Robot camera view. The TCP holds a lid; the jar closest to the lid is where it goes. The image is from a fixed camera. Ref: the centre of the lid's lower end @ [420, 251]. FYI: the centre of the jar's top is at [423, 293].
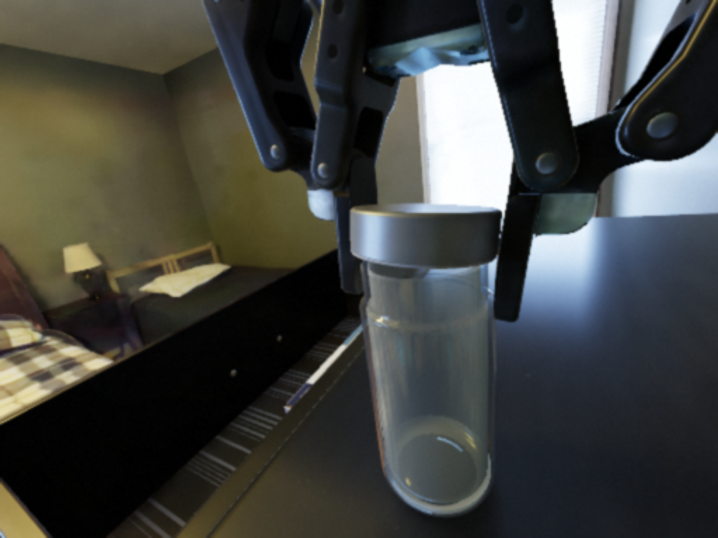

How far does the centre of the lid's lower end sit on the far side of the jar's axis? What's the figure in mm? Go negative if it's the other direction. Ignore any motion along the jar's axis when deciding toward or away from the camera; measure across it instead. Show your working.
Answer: Lower end at [420, 251], jar at [423, 293]
Gap along the axis ≈ 14.6 mm
Pushed straight on, it lands at [423, 293]
Its miss has a component of 0.4 px farther from the camera
Scale that way ≈ 1.2 px/mm
Offset = 0.4 / 1.2 = 0.3 mm
Answer: 0.3
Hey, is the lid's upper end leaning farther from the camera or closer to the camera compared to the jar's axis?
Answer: farther
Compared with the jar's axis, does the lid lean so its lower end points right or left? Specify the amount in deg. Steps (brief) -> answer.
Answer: Lower end at [420, 251]
10 mm back along its center line: [422, 219]
If it were straight, that would be at [418, 220]
The difference has a component of 4.0 px right
At about 3.3 px/mm, that's 4.0 / 3.3 = 1.2 mm
Its upper end leans asin(1.2 / 10) = 7° that way, so its lower end points left
Answer: left, 7°
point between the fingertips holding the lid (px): [424, 301]
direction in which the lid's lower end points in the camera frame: [0.00, 0.97, 0.26]
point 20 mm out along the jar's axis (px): [419, 234]
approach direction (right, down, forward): [0.13, 0.94, 0.31]
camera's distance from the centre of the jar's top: 10.4 cm
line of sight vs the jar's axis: 66°
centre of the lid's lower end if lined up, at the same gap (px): [420, 251]
